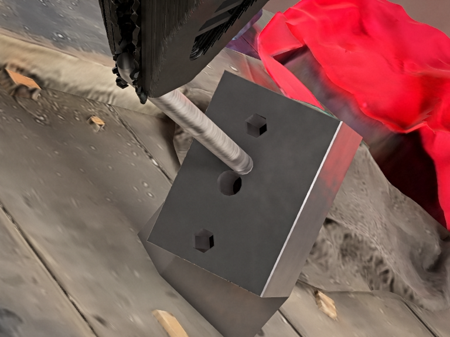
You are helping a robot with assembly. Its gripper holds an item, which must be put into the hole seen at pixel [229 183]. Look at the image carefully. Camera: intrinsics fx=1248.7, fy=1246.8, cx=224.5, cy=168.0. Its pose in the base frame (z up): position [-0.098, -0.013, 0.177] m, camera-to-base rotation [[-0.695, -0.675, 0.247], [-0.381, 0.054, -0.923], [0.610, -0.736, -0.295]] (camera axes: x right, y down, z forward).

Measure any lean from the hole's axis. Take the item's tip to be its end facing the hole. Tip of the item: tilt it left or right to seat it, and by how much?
Right by 2°
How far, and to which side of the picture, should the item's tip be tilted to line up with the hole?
2° to the right
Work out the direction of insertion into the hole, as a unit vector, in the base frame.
[0.00, -0.98, -0.20]
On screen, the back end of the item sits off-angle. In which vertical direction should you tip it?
Down
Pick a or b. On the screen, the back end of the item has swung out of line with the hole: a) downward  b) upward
b
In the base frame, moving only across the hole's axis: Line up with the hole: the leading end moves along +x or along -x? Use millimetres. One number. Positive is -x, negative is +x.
0.4
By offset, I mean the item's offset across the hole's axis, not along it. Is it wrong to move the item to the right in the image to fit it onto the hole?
Yes
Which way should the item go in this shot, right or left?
It should go left.
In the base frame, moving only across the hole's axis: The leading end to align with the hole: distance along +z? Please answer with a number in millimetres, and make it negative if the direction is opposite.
-7.4
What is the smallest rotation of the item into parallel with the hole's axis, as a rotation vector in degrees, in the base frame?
[-5, 0, 1]
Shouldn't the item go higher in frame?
No
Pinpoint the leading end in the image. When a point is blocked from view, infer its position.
x=242, y=164
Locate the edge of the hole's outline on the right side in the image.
x=241, y=182
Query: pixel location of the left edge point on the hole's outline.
x=216, y=183
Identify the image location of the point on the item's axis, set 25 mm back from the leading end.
x=226, y=149
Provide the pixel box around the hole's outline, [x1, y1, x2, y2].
[217, 170, 241, 195]
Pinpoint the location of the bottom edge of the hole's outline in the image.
x=229, y=195
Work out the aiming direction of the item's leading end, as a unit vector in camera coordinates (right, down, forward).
[0.21, 0.17, 0.96]
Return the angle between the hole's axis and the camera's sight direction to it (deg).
15°
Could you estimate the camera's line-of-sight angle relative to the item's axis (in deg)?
15°
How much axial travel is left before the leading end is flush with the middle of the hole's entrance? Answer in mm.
2.1 mm
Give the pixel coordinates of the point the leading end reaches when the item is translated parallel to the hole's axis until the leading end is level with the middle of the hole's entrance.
x=244, y=164
